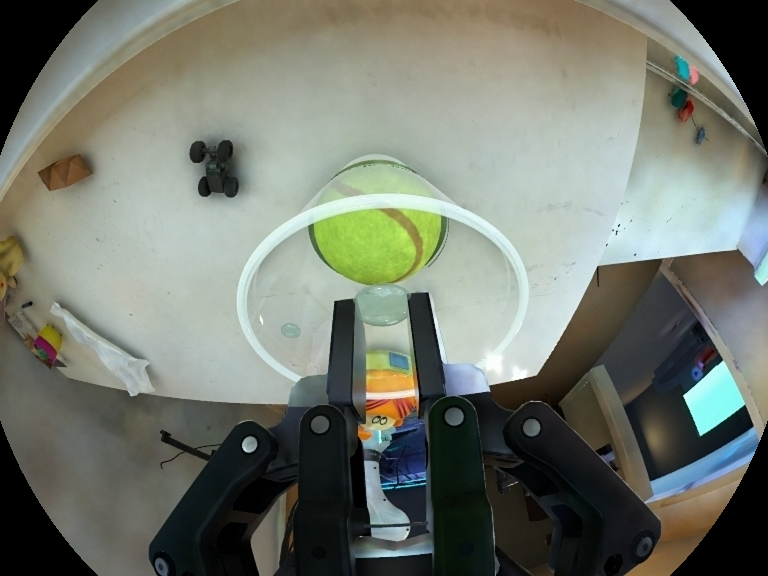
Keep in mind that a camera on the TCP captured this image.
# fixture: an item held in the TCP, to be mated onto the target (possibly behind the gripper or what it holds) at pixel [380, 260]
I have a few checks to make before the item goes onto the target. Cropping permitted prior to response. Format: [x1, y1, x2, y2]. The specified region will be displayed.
[310, 200, 440, 330]
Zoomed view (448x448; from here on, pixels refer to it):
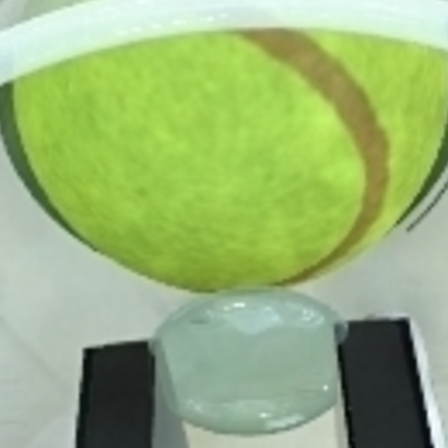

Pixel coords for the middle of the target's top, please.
(242, 209)

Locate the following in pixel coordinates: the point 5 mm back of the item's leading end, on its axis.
(253, 381)

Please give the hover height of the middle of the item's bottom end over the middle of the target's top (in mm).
26.1

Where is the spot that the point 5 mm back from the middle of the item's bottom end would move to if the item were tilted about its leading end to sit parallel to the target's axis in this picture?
(253, 377)

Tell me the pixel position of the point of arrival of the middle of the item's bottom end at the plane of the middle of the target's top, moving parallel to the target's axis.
(238, 185)

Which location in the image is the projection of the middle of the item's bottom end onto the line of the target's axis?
(254, 365)

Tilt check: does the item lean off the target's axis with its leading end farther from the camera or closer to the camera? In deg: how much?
8° closer

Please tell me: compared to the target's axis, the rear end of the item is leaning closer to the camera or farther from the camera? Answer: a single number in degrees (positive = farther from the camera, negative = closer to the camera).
8

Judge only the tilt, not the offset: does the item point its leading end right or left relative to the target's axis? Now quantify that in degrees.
1° right

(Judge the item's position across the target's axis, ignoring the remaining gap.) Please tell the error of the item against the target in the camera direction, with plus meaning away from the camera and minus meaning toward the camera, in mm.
-3.7 mm

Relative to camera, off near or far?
Near
